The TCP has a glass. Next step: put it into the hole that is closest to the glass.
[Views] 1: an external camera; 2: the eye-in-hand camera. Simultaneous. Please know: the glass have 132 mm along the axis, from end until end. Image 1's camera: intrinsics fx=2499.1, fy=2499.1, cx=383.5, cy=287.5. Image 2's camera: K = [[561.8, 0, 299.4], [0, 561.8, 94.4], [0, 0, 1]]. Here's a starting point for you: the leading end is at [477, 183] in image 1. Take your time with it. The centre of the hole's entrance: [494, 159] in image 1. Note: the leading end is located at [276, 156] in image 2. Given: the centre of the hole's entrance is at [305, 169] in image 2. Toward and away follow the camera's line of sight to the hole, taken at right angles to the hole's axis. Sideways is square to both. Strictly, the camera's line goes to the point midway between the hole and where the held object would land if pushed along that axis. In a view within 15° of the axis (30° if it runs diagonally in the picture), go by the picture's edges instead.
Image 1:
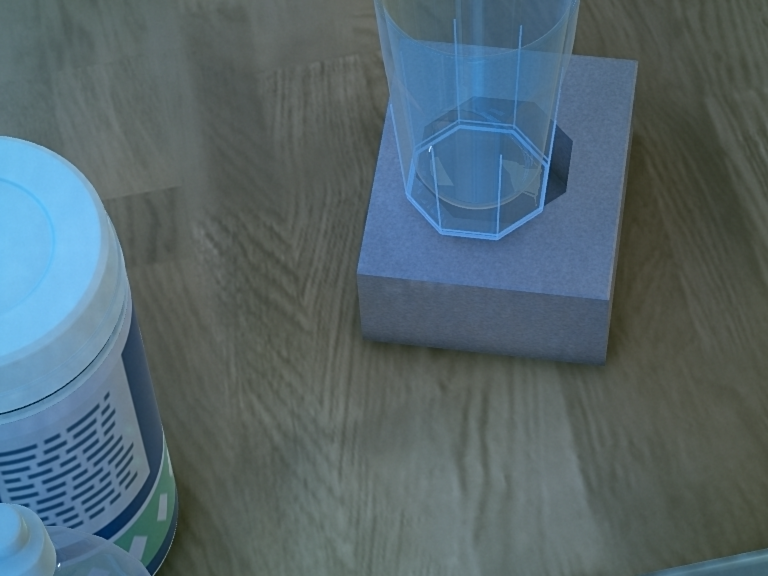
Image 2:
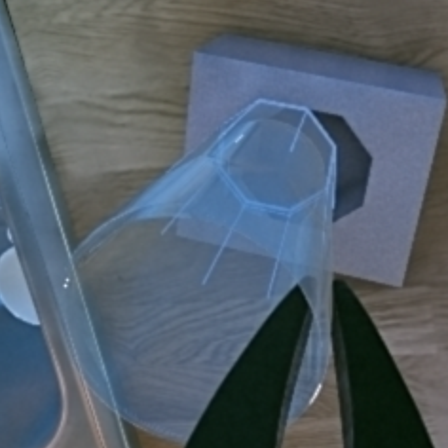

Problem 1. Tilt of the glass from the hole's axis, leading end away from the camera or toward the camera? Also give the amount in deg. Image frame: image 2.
0°
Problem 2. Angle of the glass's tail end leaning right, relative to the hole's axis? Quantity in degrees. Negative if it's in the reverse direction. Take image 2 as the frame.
1
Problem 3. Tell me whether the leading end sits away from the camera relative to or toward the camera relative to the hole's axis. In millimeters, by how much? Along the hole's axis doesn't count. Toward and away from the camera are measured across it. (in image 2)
Toward, 1 mm
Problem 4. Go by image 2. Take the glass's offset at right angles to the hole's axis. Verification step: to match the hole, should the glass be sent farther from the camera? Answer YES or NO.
YES
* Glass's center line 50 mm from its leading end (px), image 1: [477, 111]
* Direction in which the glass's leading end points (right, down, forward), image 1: [0.03, 0.55, 0.83]
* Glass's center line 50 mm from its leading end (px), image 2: [253, 202]
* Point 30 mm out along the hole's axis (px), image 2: [295, 195]
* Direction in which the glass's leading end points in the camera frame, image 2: [0.15, -0.29, 0.95]
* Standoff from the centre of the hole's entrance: 3 mm
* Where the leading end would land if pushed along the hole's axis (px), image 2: [277, 153]
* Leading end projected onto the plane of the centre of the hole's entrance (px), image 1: [478, 187]
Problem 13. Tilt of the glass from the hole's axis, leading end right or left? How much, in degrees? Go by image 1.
0°
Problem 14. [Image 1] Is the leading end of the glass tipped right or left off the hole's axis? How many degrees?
0°
